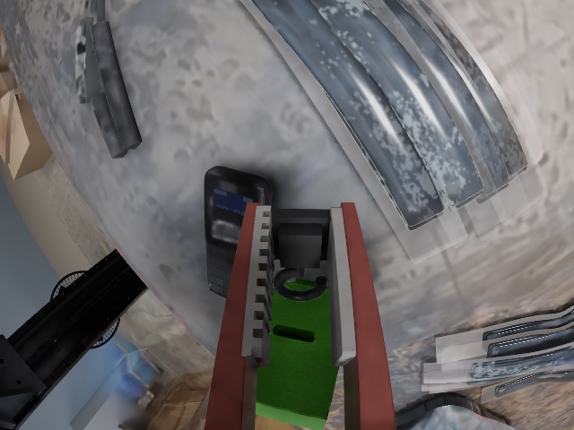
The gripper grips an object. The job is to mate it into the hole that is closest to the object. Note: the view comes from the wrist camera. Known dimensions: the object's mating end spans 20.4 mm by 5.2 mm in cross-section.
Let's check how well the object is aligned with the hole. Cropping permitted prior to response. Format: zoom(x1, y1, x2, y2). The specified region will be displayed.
zoom(220, 160, 450, 390)
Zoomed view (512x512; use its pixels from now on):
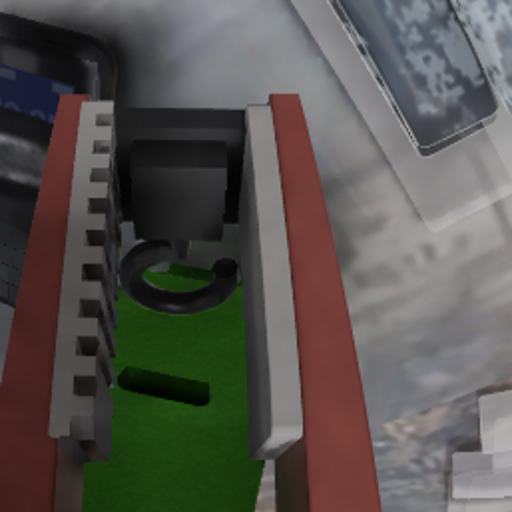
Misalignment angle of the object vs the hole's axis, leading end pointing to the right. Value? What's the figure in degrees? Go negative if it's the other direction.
-1
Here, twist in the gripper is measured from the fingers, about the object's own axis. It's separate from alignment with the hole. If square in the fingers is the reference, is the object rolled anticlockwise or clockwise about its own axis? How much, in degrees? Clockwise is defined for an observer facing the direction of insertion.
clockwise, 2°
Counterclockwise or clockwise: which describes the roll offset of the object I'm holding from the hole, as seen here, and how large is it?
Counterclockwise, 13°.
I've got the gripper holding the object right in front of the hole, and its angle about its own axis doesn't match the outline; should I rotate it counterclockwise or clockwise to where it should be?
Rotate it 13° clockwise.
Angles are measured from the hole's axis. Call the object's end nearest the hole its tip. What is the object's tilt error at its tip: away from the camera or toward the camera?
The tip is off by 2° away from the camera.
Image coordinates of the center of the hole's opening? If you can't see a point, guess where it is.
(164, 386)
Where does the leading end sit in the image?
(178, 310)
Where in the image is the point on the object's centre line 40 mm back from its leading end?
(179, 141)
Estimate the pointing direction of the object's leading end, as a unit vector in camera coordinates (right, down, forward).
[0.03, 0.77, 0.64]
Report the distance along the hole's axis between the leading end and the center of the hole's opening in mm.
29 mm
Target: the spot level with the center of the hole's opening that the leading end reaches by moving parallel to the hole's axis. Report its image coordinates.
(179, 386)
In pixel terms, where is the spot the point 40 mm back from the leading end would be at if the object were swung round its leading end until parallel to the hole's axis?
(173, 135)
